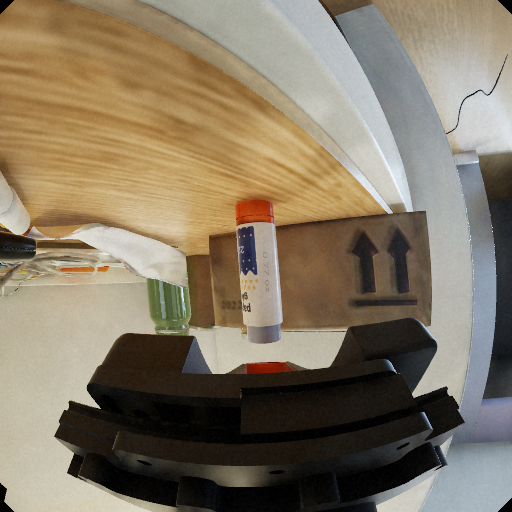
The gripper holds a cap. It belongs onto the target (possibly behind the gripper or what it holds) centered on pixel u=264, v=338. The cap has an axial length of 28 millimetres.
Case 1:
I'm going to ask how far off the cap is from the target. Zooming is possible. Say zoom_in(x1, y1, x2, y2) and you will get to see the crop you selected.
zoom_in(230, 300, 330, 400)
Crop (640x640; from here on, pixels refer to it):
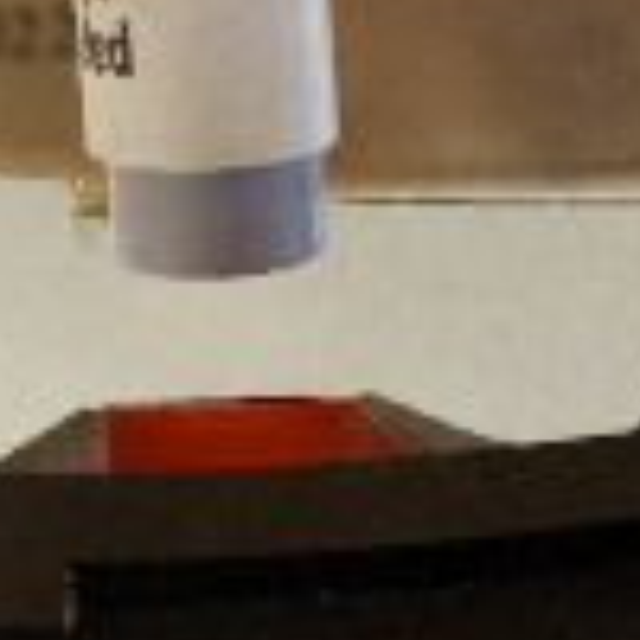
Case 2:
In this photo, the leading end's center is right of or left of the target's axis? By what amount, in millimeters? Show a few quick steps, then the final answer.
Leading end at (227, 401), target at (220, 249)
Gap along the axis ≈ 17.1 mm
Pushed straight on, it lands at (219, 249)
Its miss has a component of 0.6 px left
Scale that way ≈ 9.74 px/mm
Offset = 0.6 / 9.74 = 0.1 mm
Final answer: Left, 0.1 mm
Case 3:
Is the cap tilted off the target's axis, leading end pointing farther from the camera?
Yes
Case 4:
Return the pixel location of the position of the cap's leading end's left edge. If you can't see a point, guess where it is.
(99, 403)
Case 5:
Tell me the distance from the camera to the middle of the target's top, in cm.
16.3 cm
